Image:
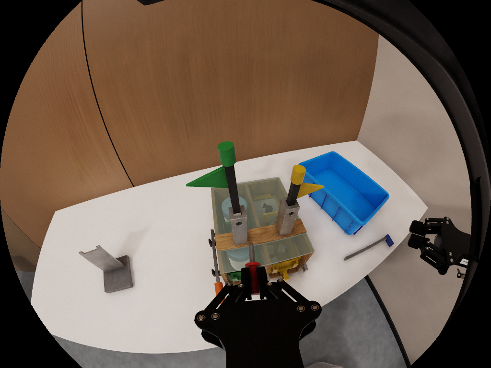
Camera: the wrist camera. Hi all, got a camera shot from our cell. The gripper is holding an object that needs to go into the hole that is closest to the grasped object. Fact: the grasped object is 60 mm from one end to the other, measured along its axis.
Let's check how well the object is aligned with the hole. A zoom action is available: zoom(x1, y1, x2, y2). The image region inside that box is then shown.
zoom(180, 190, 280, 290)
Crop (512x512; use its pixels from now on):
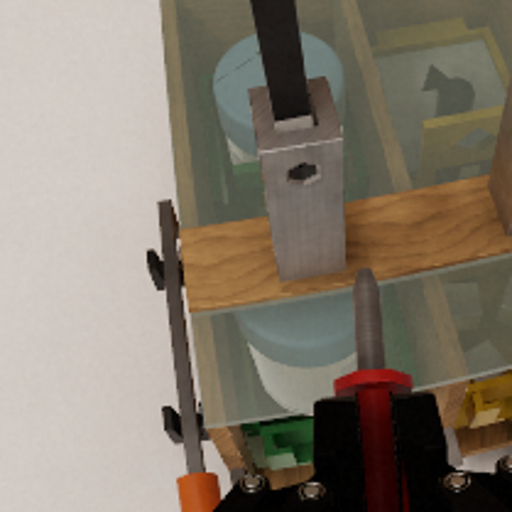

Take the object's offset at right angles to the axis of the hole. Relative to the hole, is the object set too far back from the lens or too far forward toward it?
Too far forward toward the lens, 1.7 mm.

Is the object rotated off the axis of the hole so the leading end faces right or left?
right

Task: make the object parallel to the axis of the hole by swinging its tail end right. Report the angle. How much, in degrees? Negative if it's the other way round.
9

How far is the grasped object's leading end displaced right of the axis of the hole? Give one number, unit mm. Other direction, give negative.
8.8

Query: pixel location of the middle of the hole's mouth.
(303, 174)

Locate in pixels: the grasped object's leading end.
(364, 270)

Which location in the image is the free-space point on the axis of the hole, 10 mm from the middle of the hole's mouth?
(310, 208)

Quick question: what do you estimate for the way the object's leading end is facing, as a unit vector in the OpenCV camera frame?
[-0.04, -0.67, 0.74]

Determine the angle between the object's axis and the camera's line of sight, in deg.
62°

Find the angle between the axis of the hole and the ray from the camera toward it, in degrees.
57°

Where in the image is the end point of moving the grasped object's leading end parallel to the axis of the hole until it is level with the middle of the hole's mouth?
(337, 162)
